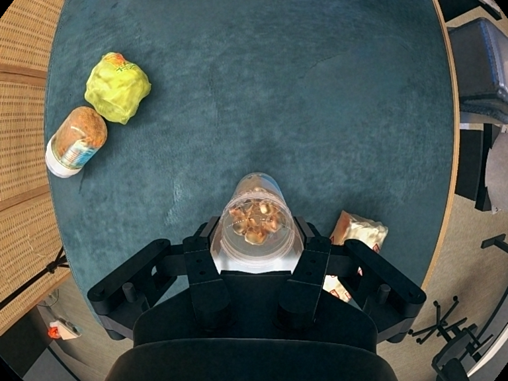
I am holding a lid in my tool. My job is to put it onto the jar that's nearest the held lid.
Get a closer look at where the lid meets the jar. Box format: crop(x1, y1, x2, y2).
crop(190, 170, 350, 330)
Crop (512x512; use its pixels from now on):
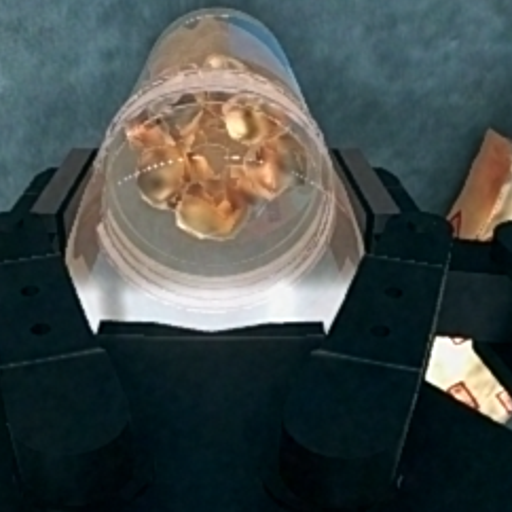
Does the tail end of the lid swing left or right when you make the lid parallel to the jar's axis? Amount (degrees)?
Left, 0.9°
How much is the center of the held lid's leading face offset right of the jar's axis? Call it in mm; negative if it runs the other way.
1
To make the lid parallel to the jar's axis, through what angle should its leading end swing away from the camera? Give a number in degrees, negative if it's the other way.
6.3
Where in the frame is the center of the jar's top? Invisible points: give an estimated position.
x=212, y=208
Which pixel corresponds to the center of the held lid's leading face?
x=215, y=239
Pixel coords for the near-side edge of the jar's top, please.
x=216, y=85
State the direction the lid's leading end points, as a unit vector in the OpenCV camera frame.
[0.01, -0.34, 0.94]
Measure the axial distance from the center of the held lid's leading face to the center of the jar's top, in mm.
13 mm
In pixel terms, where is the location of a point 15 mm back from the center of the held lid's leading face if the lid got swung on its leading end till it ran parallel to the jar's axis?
x=214, y=279
